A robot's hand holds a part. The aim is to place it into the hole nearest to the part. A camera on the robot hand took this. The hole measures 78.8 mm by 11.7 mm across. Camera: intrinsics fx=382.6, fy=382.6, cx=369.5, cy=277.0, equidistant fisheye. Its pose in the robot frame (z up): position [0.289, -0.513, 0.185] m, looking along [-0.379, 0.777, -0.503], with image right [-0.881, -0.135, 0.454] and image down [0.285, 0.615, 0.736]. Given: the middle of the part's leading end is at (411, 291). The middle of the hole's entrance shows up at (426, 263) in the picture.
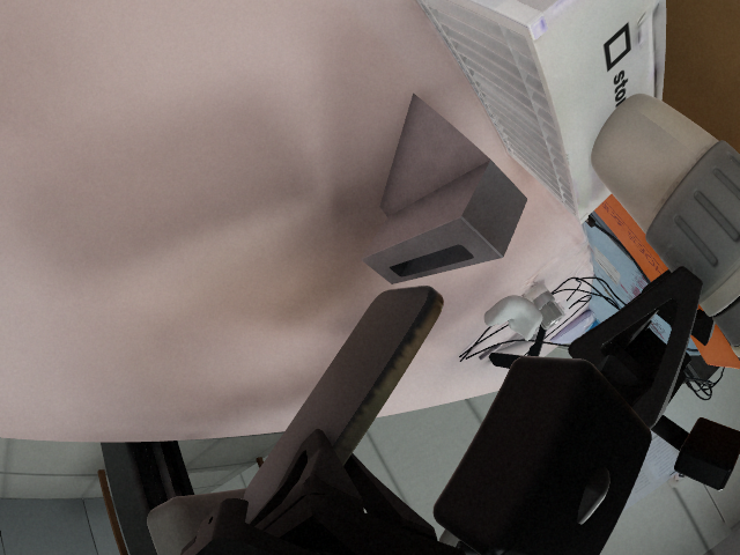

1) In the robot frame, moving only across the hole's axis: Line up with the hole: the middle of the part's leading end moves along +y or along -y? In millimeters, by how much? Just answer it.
-y, 1 mm

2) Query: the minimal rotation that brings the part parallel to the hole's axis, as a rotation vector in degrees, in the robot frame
[3, -3, -3]

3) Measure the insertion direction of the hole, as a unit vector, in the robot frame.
[-0.80, -0.29, -0.53]

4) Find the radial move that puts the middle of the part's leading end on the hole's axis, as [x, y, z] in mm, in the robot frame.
[0.4, -0.6, -0.2]

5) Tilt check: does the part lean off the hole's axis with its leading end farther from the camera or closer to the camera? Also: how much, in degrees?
closer, 5°

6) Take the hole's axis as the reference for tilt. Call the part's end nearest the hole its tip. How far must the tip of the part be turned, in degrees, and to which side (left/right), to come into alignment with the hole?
2 degrees, left

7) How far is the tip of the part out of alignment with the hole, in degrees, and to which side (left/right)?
2 degrees, right
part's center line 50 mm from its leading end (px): (363, 365)
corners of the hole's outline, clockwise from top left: (388, 267), (460, 243), (475, 257), (400, 277)
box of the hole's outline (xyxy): [388, 243, 475, 277]
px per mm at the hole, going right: 1.7
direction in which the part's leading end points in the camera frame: [0.54, -0.80, 0.27]
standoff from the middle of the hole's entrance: 20 mm
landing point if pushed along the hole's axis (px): (426, 263)
